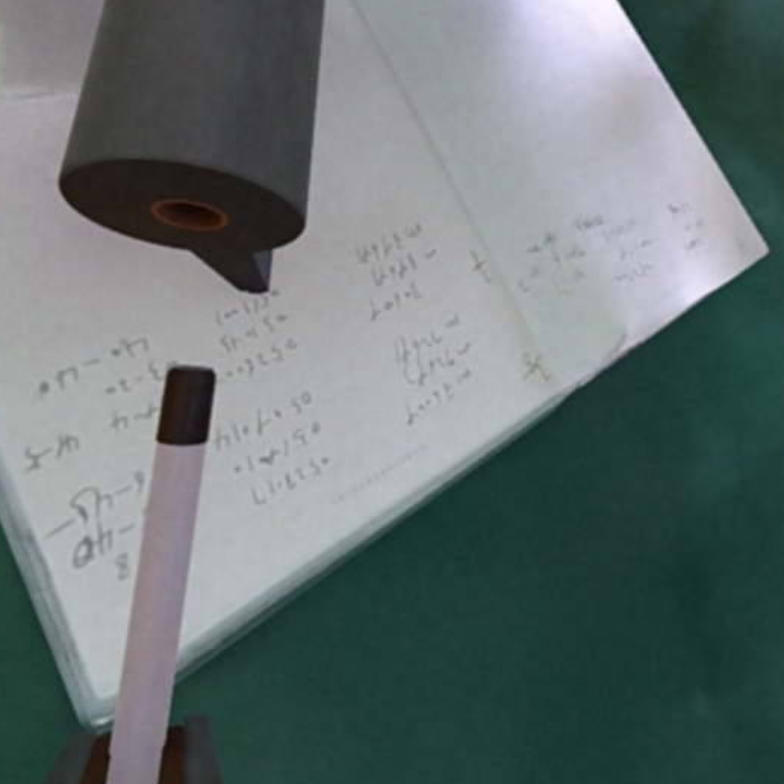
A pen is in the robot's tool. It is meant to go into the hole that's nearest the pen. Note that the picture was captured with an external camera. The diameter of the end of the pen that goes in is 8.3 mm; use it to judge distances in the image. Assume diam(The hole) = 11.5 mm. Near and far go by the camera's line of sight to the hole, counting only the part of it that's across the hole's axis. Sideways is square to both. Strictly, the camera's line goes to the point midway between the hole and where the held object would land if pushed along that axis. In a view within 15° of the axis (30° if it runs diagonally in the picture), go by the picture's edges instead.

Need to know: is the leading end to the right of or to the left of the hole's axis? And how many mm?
right, 4.3 mm

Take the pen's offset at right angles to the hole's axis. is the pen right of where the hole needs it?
yes

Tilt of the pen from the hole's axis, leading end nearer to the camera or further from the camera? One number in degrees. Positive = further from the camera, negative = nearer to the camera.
-13.1

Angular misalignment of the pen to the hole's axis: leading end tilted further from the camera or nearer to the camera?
nearer
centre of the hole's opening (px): (190, 215)
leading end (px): (192, 367)
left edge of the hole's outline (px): (156, 210)
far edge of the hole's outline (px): (189, 226)
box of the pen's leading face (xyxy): [167, 364, 217, 371]
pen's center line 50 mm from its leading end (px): (147, 681)
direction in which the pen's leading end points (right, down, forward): [0.10, -0.99, 0.11]
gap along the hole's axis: 27.9 mm
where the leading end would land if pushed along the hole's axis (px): (214, 218)
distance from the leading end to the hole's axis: 4.4 mm
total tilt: 13.2 deg
